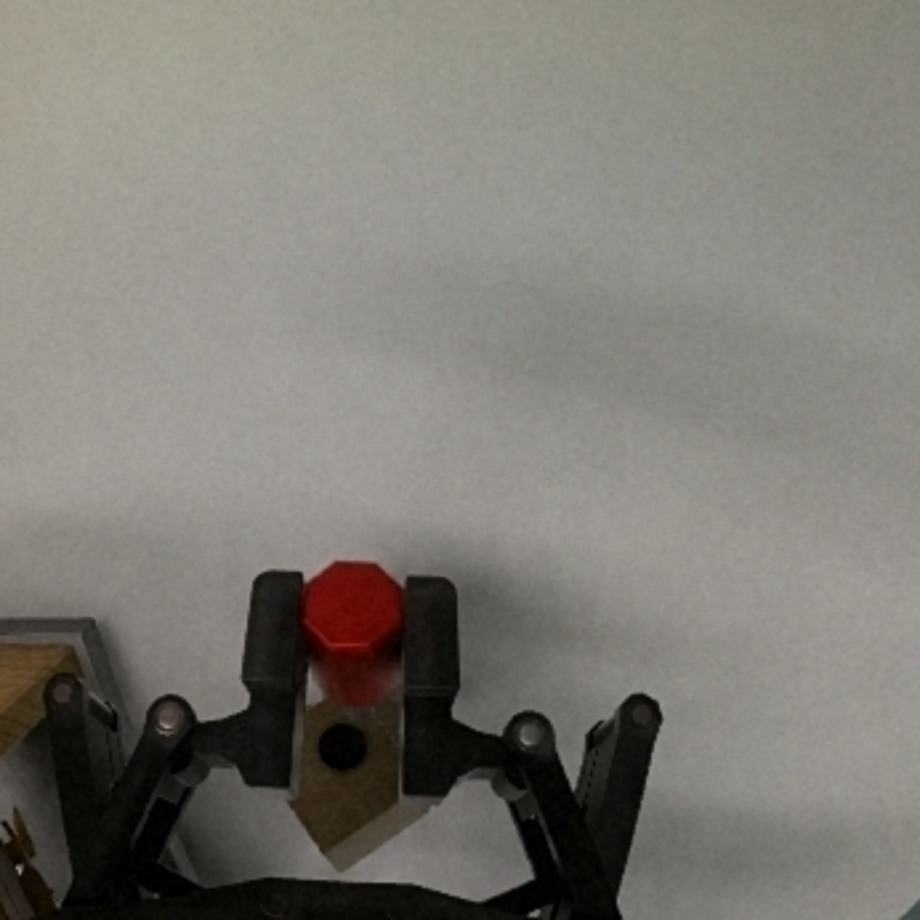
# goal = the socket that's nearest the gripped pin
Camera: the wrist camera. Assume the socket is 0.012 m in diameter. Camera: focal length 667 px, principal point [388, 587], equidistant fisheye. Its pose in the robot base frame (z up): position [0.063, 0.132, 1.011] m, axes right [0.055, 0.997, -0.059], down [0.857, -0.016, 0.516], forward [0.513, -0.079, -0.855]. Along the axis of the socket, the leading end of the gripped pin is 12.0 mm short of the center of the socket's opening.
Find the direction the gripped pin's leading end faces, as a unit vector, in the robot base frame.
[0.85, -0.10, -0.52]
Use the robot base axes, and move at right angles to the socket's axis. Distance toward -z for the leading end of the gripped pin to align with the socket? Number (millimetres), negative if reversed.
-4.0
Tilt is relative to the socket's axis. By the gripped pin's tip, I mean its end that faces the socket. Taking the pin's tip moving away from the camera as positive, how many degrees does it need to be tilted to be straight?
-8°
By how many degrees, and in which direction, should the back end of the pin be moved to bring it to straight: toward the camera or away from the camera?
8°, away from the camera
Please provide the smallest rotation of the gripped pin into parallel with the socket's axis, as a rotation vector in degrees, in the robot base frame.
[3, -6, 5]
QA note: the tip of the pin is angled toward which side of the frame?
Left
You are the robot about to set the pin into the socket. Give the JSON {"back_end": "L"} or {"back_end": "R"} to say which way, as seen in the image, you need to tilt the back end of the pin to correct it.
{"back_end": "L"}
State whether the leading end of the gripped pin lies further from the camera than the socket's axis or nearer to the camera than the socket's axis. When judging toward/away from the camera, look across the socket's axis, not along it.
further
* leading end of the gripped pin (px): [358, 710]
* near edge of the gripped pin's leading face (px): [363, 723]
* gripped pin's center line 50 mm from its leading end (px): [353, 616]
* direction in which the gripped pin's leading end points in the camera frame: [-0.02, 0.46, 0.89]
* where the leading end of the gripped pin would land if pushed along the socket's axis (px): [364, 729]
